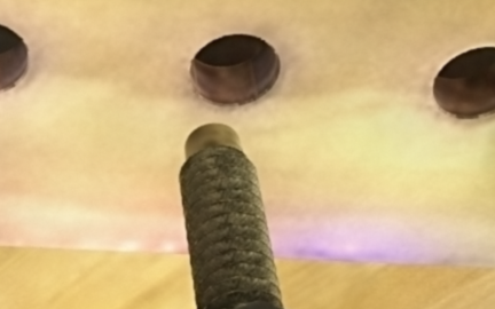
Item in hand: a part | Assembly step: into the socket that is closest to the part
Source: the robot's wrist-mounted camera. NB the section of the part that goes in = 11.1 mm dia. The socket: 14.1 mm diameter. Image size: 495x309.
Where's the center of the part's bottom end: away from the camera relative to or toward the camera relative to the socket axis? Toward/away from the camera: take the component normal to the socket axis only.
toward

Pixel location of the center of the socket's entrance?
(233, 71)

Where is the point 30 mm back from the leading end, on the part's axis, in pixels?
(235, 285)

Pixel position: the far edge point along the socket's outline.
(238, 104)

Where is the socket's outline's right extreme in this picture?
(278, 62)

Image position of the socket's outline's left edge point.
(189, 79)

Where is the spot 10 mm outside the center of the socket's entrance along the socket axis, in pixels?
(240, 109)

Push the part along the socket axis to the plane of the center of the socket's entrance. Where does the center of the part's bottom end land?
(199, 64)
